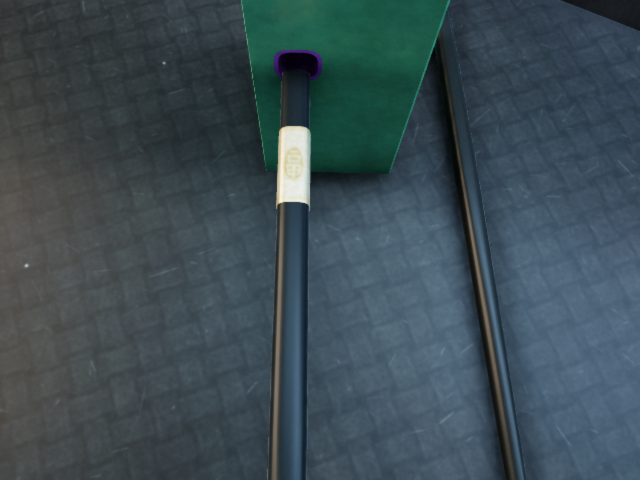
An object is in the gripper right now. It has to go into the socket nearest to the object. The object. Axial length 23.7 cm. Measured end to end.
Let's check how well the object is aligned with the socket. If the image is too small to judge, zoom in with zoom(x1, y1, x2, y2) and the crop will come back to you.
zoom(240, 30, 400, 190)
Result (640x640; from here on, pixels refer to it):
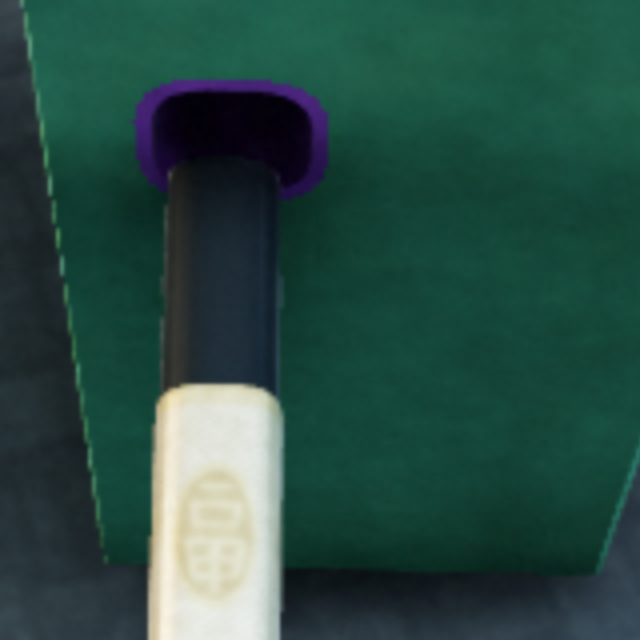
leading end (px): (224,186)
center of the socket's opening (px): (231,143)
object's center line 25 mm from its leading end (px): (216,530)
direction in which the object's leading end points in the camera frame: [0.00, -0.93, 0.37]
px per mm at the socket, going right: 16.1
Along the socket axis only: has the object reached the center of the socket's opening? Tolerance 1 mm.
yes
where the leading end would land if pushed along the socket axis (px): (224,175)
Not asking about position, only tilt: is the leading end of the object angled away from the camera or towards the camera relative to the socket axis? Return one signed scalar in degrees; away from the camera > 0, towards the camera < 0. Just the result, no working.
3
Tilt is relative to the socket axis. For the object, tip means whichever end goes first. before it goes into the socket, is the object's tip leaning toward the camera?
no
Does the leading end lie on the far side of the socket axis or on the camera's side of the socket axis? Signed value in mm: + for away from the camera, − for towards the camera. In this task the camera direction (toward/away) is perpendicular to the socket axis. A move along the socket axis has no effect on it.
3.3
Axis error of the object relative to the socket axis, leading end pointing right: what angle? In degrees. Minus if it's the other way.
-1
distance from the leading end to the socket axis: 3.3 mm
